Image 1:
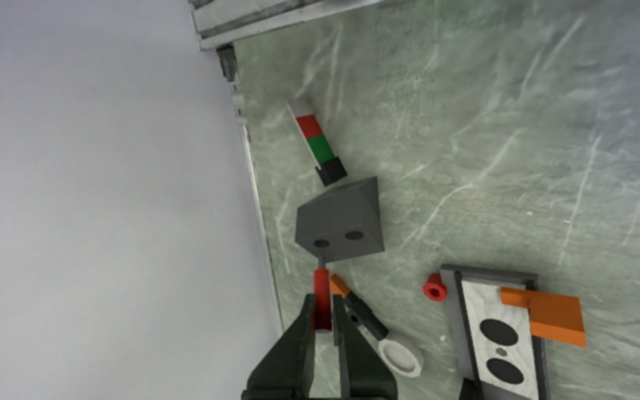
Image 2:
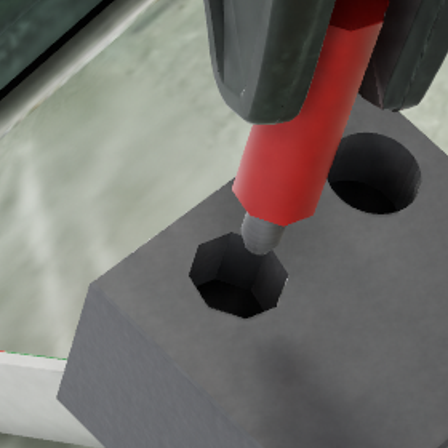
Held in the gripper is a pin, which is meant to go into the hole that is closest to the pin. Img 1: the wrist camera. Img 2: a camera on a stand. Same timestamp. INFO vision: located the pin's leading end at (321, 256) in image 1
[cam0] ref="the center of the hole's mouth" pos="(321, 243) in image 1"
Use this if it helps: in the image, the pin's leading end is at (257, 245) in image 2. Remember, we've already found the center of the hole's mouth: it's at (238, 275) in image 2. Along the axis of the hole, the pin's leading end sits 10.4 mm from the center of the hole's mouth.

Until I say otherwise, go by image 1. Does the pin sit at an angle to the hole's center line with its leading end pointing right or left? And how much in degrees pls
left, 1 deg

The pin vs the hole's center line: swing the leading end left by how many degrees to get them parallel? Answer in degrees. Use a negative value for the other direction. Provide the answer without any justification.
-1

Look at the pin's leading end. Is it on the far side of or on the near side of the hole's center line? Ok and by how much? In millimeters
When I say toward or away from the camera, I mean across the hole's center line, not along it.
far side, 1.5 mm

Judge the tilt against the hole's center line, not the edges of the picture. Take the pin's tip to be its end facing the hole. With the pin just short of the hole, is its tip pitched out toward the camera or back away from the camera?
Back away from the camera

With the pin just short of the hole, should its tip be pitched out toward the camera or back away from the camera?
Out toward the camera
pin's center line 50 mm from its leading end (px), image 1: (322, 323)
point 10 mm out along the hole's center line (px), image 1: (321, 255)
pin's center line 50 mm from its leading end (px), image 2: (334, 18)
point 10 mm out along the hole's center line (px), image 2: (252, 238)
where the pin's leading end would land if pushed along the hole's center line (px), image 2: (243, 283)
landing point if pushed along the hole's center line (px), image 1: (321, 244)
